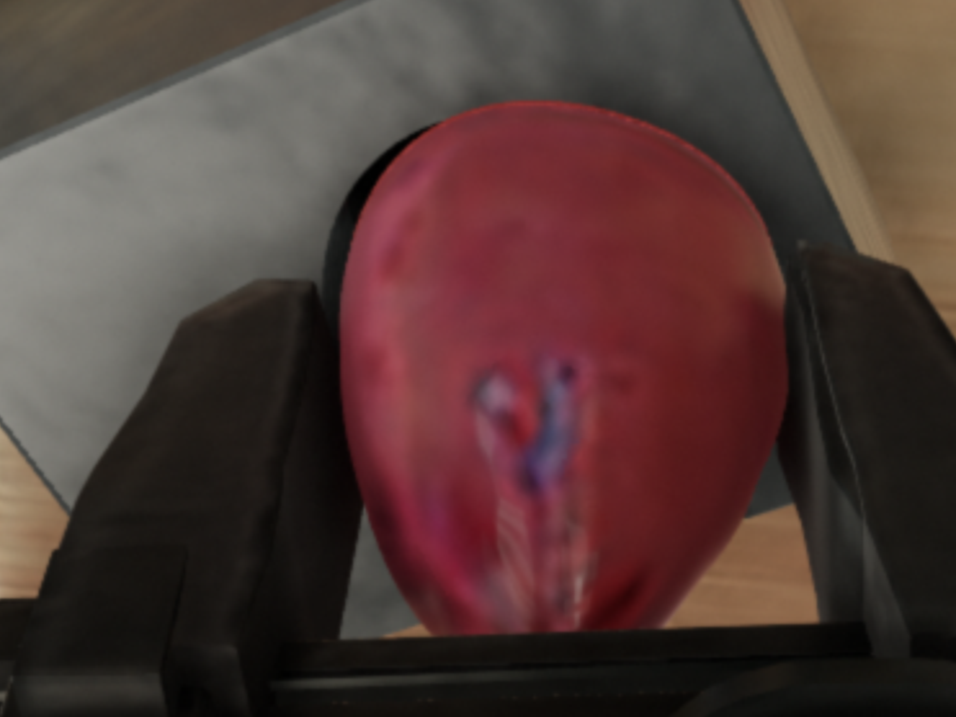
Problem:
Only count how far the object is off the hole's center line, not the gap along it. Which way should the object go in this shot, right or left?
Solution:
It should go left.
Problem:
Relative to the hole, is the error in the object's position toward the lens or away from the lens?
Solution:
Toward the lens
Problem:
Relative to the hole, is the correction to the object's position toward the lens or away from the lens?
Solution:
Away from the lens
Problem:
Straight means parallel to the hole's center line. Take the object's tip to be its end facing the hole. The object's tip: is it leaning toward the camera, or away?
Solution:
away
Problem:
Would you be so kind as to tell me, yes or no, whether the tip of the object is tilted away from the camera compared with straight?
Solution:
Yes
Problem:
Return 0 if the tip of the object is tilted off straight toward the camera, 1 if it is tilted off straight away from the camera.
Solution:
1
